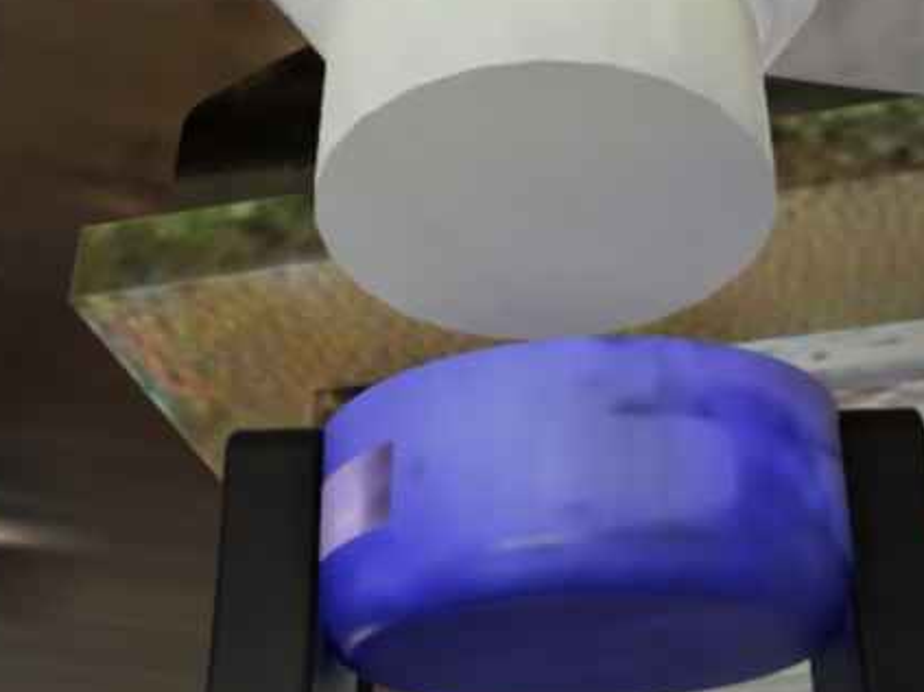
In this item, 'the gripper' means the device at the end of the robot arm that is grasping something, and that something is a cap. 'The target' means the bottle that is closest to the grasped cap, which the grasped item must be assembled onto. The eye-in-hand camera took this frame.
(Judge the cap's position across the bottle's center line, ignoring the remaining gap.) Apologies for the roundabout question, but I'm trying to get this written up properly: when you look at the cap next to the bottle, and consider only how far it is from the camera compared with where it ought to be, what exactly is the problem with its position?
It's too far from the camera

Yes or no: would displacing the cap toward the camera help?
Yes

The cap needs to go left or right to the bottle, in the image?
Left

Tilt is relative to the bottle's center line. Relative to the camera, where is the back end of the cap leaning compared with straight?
Away from the camera

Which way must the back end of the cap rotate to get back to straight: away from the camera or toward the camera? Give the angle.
Toward the camera, 8°
